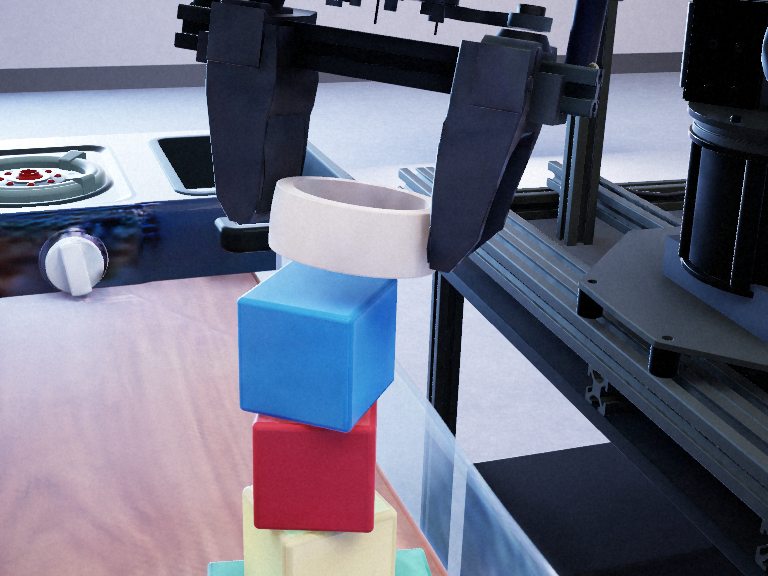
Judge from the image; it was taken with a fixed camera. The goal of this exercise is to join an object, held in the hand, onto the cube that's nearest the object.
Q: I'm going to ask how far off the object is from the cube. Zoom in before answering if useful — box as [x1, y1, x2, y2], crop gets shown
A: [170, 60, 530, 420]
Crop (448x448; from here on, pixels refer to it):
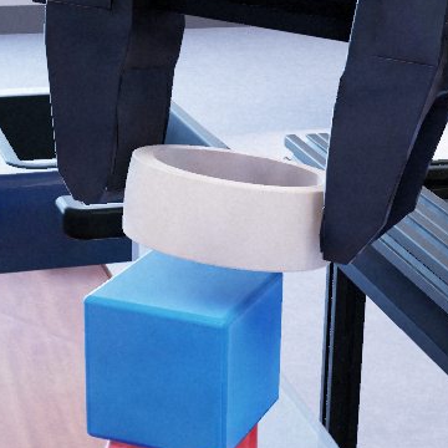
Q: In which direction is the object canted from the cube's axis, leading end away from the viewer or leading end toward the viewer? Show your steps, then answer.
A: If it were straight, the object would be seen about 71° from end-on
It's seen about 78° from end-on
Its upper end leans 78 - 71 = 7° away from the viewer, so its leading end points toward the viewer
Answer: Toward
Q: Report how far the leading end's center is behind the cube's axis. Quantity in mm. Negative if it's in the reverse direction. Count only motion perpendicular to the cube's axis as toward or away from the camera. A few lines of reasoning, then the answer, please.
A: Leading end at x=227, y=243, cube at x=186, y=280
Gap along the axis ≈ 6.7 mm
Pushed straight on, it lands at x=226, y=276
Its miss has a component of 4.4 px away from the viewer
Scale that way ≈ 1.87 px/mm
Offset = 4.4 / 1.87 = 2.4 mm
Answer: 2.4
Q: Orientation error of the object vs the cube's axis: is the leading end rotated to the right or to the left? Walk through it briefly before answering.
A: Leading end at x=227, y=243
10 mm back along its center line: x=235, y=192
If it were straight, that would be at x=228, y=193
The difference has a component of 6.8 px to the right
At about 5.34 px/mm, that's 6.8 / 5.34 = 1.3 mm
Its upper end leans asin(1.3 / 10) = 7° that way, so its leading end points to the left
Answer: Left
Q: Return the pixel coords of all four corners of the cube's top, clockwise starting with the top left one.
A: x=79, y=295, x=152, y=245, x=286, y=266, x=225, y=321
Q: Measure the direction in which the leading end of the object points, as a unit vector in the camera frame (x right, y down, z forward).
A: [-0.15, 0.96, 0.23]
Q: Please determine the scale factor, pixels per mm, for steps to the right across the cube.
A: 5.3
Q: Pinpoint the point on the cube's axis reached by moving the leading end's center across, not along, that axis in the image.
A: x=186, y=247
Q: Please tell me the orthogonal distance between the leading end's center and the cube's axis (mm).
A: 8.0
